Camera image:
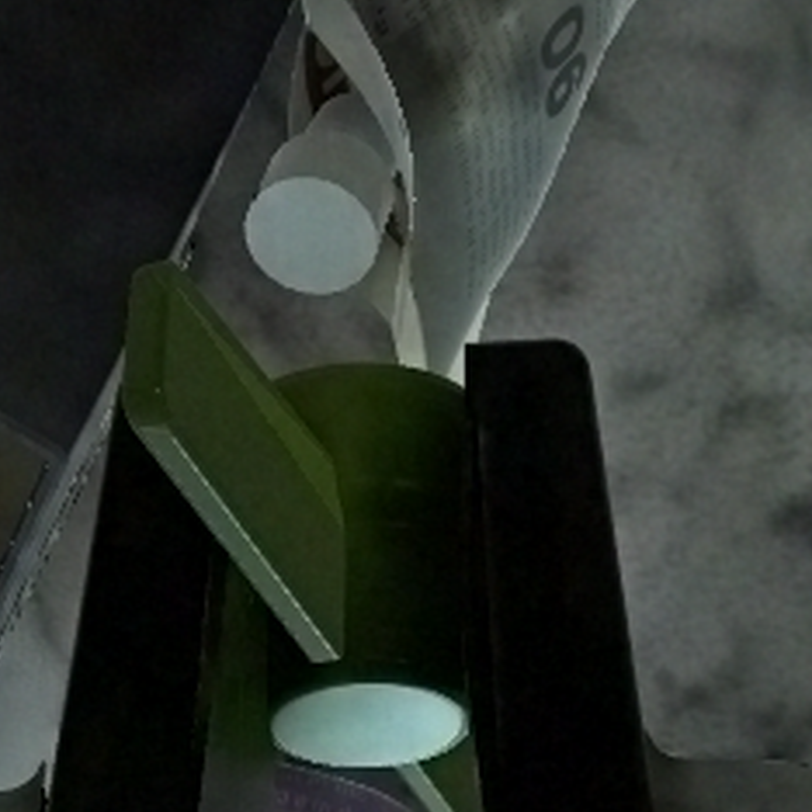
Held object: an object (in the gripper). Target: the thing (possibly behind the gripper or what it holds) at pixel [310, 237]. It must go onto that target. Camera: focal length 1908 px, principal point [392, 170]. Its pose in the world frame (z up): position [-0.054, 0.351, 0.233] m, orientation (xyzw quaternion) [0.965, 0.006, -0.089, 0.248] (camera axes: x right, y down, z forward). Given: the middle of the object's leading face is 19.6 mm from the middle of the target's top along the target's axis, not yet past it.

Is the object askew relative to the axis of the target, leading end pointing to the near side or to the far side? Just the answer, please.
Near side
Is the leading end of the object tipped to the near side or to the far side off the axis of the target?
Near side
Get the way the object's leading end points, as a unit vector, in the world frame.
[-0.17, 0.36, -0.92]
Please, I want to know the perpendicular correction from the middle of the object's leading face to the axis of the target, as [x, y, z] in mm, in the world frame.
[-7.3, 1.4, 0.0]
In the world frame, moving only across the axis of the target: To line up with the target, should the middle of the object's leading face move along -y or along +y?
+y
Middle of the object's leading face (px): [359, 420]
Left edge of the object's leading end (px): [225, 404]
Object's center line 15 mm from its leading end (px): [361, 638]
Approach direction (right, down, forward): [0.17, -0.48, 0.86]
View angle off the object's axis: 57°
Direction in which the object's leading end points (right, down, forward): [-0.02, -0.76, 0.65]
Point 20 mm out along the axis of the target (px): [244, 397]
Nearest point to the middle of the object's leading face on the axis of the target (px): [245, 393]
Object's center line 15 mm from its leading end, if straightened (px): [309, 577]
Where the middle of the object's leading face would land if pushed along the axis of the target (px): [411, 259]
